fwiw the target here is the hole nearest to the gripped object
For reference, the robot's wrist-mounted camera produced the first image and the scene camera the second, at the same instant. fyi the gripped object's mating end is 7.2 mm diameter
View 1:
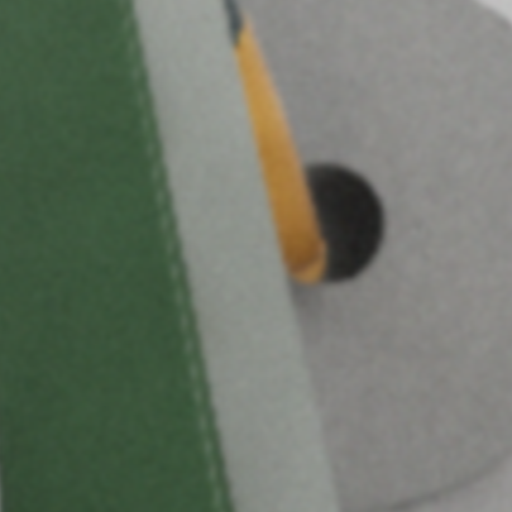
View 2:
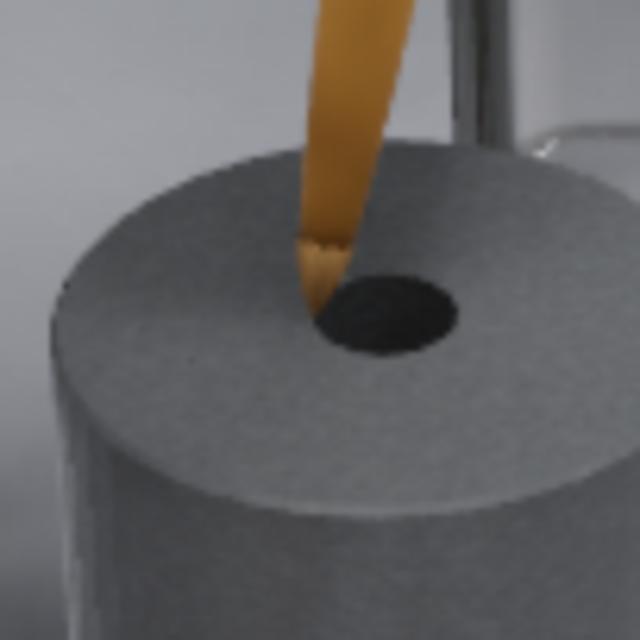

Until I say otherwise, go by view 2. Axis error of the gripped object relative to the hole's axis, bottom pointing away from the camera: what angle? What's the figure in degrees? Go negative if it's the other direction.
-5
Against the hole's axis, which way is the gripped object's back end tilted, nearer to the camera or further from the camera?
further
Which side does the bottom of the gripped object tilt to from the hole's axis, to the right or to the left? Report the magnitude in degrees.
10° left
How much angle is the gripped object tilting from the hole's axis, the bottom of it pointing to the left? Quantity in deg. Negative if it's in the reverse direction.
+10
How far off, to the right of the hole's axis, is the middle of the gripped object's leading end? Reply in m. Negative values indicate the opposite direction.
-0.005
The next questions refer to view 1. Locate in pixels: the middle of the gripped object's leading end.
[315, 282]
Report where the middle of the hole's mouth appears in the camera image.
[323, 223]
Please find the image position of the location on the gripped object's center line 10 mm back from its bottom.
[289, 228]
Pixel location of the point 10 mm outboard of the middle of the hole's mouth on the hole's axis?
[303, 190]
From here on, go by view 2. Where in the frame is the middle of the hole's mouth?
[385, 314]
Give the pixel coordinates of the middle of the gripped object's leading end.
[313, 317]
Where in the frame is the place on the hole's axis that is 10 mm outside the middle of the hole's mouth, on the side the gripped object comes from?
[382, 193]
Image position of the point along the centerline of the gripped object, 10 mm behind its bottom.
[334, 191]
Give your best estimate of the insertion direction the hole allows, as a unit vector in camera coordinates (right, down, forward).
[0.00, 0.82, 0.57]
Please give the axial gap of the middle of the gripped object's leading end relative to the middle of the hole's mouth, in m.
0.000
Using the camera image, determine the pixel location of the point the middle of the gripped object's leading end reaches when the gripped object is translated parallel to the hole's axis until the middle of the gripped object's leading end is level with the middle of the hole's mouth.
[313, 320]
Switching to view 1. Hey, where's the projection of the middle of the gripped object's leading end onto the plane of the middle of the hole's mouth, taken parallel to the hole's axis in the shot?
[315, 283]
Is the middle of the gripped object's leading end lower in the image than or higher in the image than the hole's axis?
lower
